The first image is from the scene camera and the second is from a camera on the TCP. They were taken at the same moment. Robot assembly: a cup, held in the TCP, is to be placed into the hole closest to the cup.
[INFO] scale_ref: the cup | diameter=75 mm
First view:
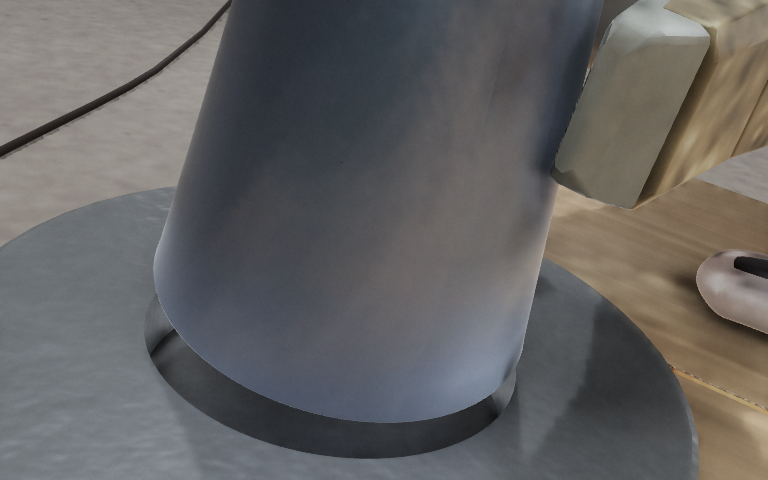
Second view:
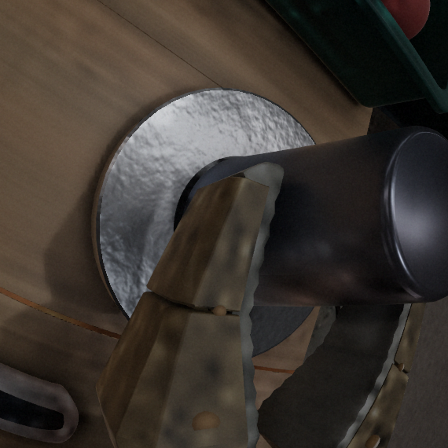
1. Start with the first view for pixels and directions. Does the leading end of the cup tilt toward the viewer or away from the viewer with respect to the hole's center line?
Away
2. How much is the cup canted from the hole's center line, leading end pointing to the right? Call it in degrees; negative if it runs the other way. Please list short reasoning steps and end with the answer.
Leading end at x=343, y=287
50 mm back along its center line: x=405, y=58
If it were straight, that would be at x=387, y=44
The difference has a component of 19.9 px to the right
At about 5.75 px/mm, that's 19.9 / 5.75 = 3.5 mm
Its back end leans asin(3.5 / 50) = 4° that way, so its leading end points to the left
Answer: -4
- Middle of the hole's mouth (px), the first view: x=334, y=333
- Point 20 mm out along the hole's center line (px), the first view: x=349, y=248
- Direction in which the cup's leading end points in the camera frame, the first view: [-0.24, 0.81, 0.54]
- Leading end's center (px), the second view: x=253, y=230
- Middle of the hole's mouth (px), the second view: x=242, y=228
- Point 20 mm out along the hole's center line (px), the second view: x=264, y=231
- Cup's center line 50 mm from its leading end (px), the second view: x=318, y=225
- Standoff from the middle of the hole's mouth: 10.9 mm
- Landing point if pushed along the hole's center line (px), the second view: x=241, y=229
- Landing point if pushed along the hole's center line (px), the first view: x=335, y=332
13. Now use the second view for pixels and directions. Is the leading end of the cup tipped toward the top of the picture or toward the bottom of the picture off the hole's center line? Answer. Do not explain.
Down
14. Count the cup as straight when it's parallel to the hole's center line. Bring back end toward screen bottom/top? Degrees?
Toward screen bottom, 5°
